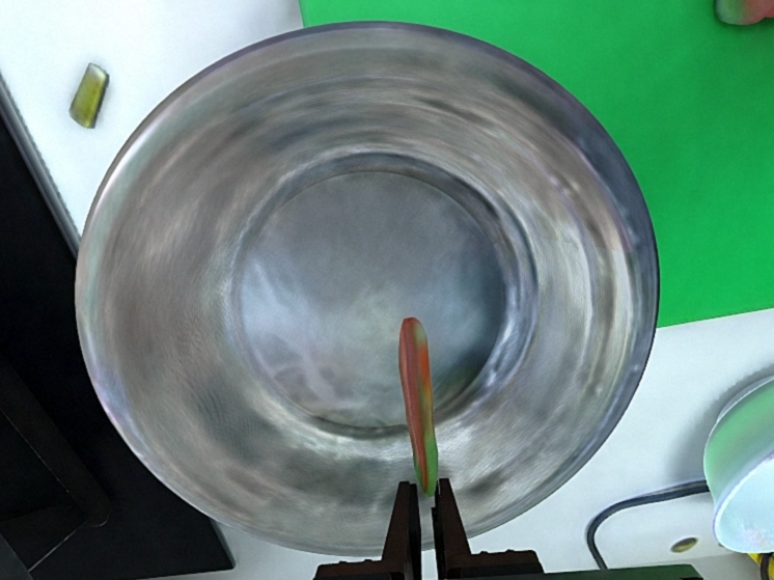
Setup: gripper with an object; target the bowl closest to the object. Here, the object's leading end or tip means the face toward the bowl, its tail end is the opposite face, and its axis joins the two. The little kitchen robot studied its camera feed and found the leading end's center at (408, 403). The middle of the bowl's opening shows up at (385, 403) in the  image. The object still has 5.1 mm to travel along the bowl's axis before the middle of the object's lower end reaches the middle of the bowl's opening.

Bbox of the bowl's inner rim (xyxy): [101, 71, 631, 547]
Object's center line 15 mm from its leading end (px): (419, 423)
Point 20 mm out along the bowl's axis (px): (390, 434)
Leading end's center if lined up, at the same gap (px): (386, 411)
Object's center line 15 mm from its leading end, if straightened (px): (413, 426)
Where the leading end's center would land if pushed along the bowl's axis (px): (407, 395)
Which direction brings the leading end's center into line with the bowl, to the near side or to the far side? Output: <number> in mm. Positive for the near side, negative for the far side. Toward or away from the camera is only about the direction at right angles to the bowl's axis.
-1.9
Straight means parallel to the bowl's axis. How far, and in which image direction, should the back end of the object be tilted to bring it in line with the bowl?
9.4° to the left
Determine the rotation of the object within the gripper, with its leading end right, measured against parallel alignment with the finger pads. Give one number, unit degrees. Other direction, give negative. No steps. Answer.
-15.8
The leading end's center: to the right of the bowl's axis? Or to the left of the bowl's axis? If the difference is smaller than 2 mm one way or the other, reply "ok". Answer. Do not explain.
Right
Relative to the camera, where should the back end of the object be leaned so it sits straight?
Away from the camera
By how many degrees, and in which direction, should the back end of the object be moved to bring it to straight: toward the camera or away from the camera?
3.3°, away from the camera
